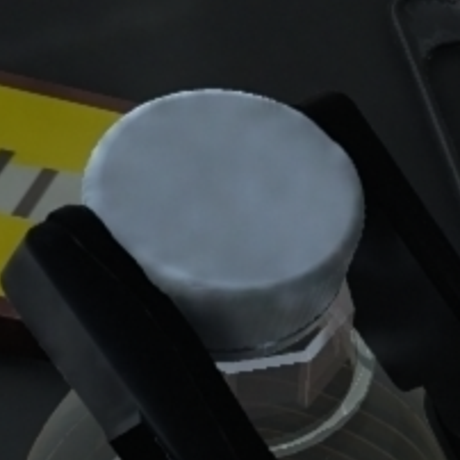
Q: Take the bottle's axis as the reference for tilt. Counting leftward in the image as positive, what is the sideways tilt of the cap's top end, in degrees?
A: -7°
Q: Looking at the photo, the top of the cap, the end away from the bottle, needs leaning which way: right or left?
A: left
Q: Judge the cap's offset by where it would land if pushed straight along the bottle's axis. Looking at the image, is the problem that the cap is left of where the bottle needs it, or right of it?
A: It's left of it.
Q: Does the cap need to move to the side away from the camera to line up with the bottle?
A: No
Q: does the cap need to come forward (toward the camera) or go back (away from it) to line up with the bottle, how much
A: forward, 2.5 mm
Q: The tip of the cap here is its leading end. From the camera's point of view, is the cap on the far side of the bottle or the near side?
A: The far side
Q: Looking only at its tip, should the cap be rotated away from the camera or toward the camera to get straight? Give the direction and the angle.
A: Toward the camera, 8°
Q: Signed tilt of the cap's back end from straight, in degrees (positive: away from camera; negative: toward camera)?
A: -8°
